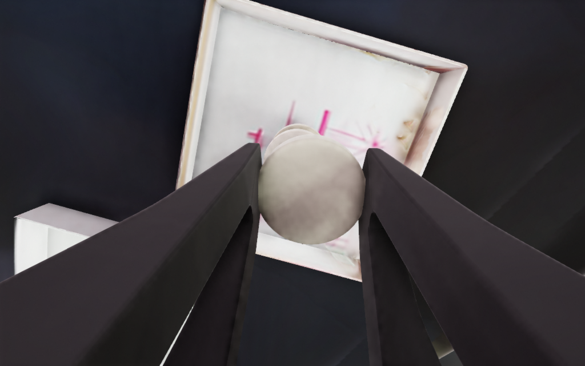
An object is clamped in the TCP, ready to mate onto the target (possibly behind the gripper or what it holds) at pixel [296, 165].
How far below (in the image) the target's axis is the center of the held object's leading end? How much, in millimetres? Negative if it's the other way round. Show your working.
Leading end at [310, 183], target at [296, 165]
Gap along the axis ≈ 33.8 mm
Pushed straight on, it lands at [309, 158]
Its miss has a component of 7.3 px up in the image
Scale that way ≈ 2.52 px/mm
Offset = 7.3 / 2.52 = 2.9 mm
Final answer: -2.9
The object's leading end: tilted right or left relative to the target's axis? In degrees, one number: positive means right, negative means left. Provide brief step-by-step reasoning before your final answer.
Leading end at [310, 183]
10 mm back along its center line: [310, 194]
If it were straight, that would be at [310, 195]
The difference has a component of 0.3 px left
At about 4.26 px/mm, that's 0.3 / 4.26 = 0.1 mm
Its back end leans asin(0.1 / 10) = 1° that way, so its leading end points right
Final answer: 1
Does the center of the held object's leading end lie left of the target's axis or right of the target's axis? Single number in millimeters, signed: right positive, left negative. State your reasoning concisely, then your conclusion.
Leading end at [310, 183], target at [296, 165]
Gap along the axis ≈ 33.8 mm
Pushed straight on, it lands at [309, 158]
Its miss has a component of 12.6 px right
Scale that way ≈ 2.57 px/mm
Offset = 12.6 / 2.57 = 4.9 mm
Final answer: 4.9
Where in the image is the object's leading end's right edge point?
[359, 183]
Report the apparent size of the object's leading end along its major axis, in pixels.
98
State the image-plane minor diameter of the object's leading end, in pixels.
94
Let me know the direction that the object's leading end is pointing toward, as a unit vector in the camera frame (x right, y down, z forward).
[0.06, -0.27, 0.96]
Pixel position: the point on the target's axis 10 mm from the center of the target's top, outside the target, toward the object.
[295, 171]
